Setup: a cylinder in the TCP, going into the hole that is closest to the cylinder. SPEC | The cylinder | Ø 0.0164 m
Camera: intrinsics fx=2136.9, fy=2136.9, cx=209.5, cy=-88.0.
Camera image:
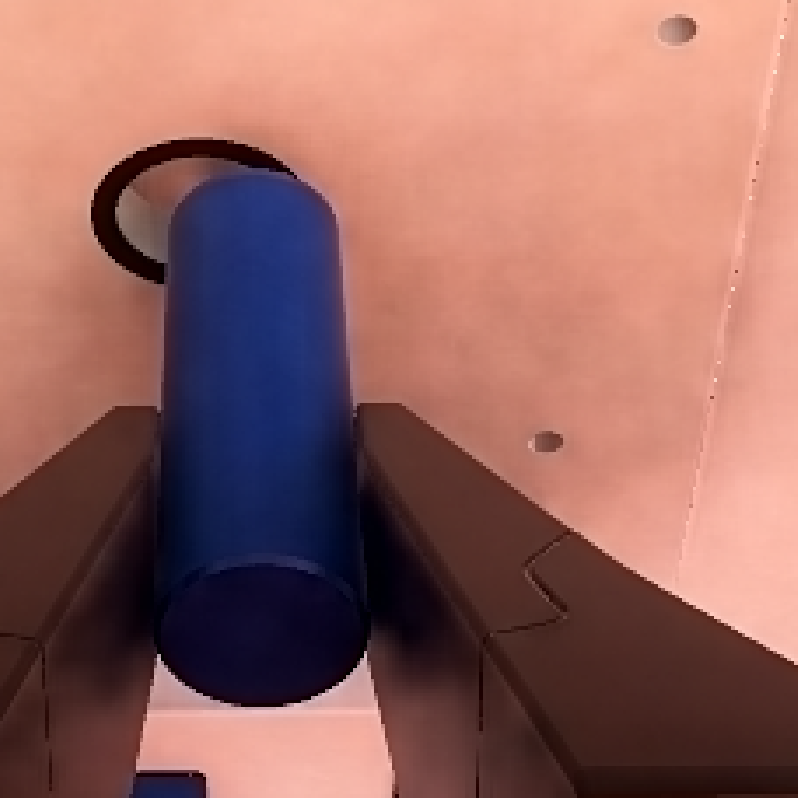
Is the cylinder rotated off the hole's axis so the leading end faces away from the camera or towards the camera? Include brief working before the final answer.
Leading end at [253, 235]
30 mm back along its center line: [258, 459]
If it were straight, that would be at [257, 500]
The difference has a component of 37.1 px towards the camera
At about 7.27 px/mm, that's 37.1 / 7.27 = 5.1 mm
Its tail end leans asin(5.1 / 30) = 10° that way, so its leading end points away from the camera
=> away

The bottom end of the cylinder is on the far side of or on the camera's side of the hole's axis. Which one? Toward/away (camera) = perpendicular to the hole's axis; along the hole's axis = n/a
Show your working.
Leading end at [253, 235], hole at [201, 216]
Gap along the axis ≈ 8.5 mm
Pushed straight in, it lands at [252, 171]
Its miss has a component of 45.5 px towards the camera
Scale that way ≈ 6.98 px/mm
Offset = 45.5 / 6.98 = 6.5 mm
=> camera's side

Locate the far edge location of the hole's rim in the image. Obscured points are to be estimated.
[201, 274]

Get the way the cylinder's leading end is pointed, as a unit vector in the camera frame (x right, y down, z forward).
[0.01, -0.49, 0.87]

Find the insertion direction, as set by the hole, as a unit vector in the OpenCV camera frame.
[0.01, -0.63, 0.78]
